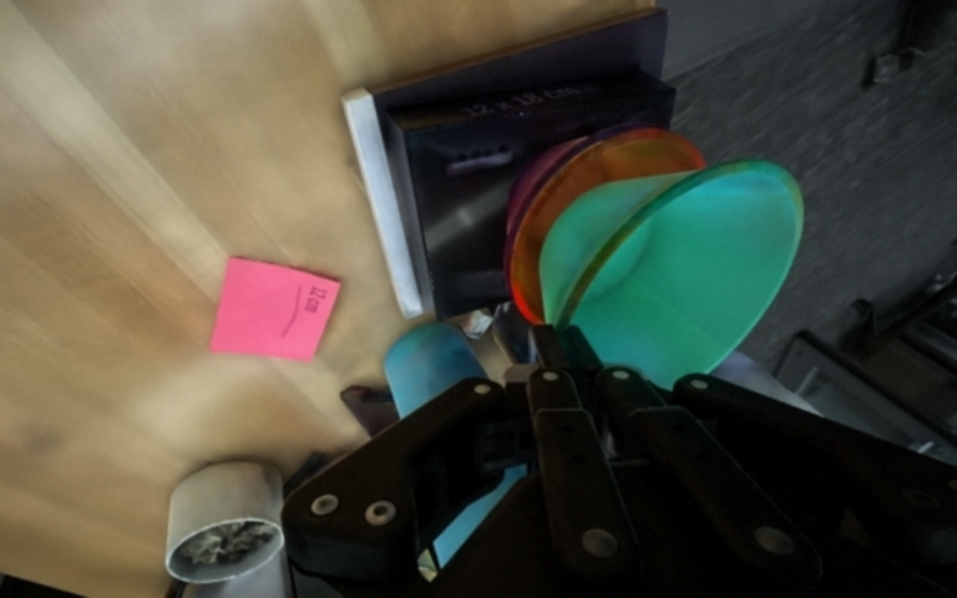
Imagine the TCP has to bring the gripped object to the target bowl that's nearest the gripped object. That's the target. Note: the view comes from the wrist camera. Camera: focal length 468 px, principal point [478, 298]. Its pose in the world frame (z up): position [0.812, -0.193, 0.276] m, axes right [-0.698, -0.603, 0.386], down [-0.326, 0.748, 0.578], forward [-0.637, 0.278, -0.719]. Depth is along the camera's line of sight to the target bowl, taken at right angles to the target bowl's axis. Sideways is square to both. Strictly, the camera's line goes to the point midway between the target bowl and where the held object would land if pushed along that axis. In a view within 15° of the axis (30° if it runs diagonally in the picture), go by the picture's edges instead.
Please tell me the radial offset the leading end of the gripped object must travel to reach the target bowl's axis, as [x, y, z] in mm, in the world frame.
[-26.4, -4.9, 0.0]
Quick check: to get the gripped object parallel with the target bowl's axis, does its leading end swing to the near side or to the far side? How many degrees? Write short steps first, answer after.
Leading end at [594, 244]
50 mm back along its center line: [670, 302]
If it were straight, that would be at [665, 306]
The difference has a component of 1.1 px to the far side
At about 1.35 px/mm, that's 1.1 / 1.35 = 0.8 mm
Its rear end leans asin(0.8 / 50) = 1° that way, so its leading end points to the near side
So: 1° to the far side
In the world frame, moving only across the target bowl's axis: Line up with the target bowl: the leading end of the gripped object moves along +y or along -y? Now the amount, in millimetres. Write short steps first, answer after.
Move toward the bottom of the picture ≈ -5.8 mm, along [0.04, 1.00, 0.00]
Move to the far side ≈ 26.2 mm, along [-1.00, 0.04, 0.00]
y: -5.8 × 1.0 + 26.2 × 0.04 = -4.8 mm
So: 4.8 mm -y
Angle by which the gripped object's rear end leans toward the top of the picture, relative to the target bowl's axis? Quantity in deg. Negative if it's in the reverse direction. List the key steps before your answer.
Leading end at [594, 244]
50 mm back along its center line: [670, 302]
If it were straight, that would be at [665, 306]
The difference has a component of 5.7 px toward the top of the picture
At about 2.59 px/mm, that's 5.7 / 2.59 = 2.2 mm
Its rear end leans asin(2.2 / 50) = 3° that way, so its leading end points toward the bottom of the picture
So: 3
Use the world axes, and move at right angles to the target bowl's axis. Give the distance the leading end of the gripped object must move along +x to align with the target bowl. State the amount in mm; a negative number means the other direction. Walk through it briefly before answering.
Move toward the bottom of the picture ≈ -5.8 mm, along [0.04, 1.00, 0.00]
Move to the far side ≈ 26.2 mm, along [-1.00, 0.04, 0.00]
x: -5.8 × 0.04 + 26.2 × -1.0 = -26.4 mm
So: -26.4
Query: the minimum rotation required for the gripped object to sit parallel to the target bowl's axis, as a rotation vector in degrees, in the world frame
[-2, 1, 0]
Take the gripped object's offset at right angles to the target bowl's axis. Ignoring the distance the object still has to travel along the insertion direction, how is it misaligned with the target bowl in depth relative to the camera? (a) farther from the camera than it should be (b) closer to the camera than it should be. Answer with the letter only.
b
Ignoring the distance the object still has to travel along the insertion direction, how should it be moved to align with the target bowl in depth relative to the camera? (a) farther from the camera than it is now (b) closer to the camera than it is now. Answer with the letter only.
a
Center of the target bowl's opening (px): [614, 245]
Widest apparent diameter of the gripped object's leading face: 137 px
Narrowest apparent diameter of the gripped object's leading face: 87 px
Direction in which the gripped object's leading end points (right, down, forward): [-0.42, -0.55, 0.72]
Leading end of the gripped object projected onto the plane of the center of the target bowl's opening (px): [580, 231]
